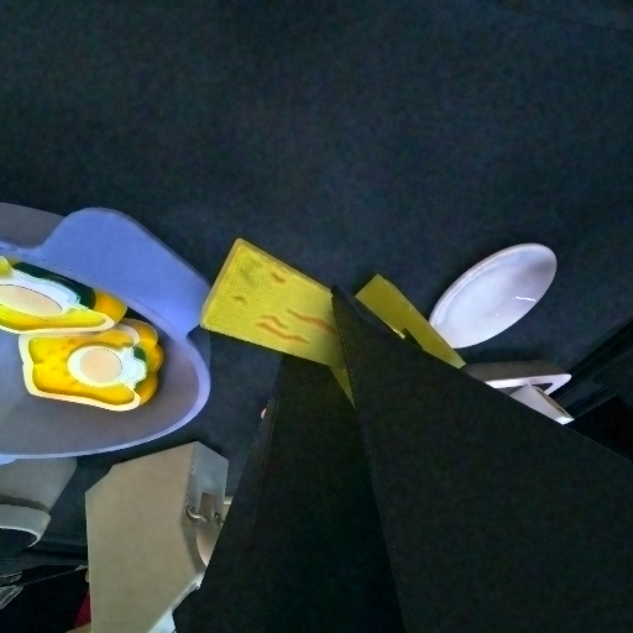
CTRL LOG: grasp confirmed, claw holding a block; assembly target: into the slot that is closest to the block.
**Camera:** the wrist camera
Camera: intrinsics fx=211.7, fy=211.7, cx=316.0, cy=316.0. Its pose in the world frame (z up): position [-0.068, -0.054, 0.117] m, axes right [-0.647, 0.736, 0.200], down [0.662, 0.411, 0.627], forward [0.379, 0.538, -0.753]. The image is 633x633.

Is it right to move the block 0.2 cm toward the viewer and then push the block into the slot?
Not yet. Tilt the block's back end 4° toward the bottom of the picture and 10° toward the viewer, pivoting on its leading end. Roll it 14° clockwise, as seen from its back end. Then make that move, and guide it straight in.
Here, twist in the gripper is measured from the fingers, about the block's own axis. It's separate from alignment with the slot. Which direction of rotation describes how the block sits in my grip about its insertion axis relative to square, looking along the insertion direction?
Counterclockwise
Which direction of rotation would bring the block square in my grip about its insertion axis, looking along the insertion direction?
Clockwise
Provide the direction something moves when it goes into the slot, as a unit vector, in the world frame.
[0.00, 0.98, -0.22]
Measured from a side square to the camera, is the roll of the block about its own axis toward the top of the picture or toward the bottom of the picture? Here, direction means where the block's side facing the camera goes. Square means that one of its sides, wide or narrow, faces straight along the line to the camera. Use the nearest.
down
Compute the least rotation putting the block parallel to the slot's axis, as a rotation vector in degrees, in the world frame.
[-10, -1, -3]
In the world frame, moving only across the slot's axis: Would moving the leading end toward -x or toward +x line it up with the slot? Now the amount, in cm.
-x, 0.1 cm
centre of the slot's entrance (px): (390, 355)
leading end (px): (381, 351)
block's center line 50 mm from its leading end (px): (295, 313)
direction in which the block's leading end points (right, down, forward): [0.76, 0.35, 0.55]
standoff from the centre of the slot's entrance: 0.5 cm
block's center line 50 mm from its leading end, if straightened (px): (307, 327)
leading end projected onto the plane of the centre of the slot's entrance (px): (386, 352)
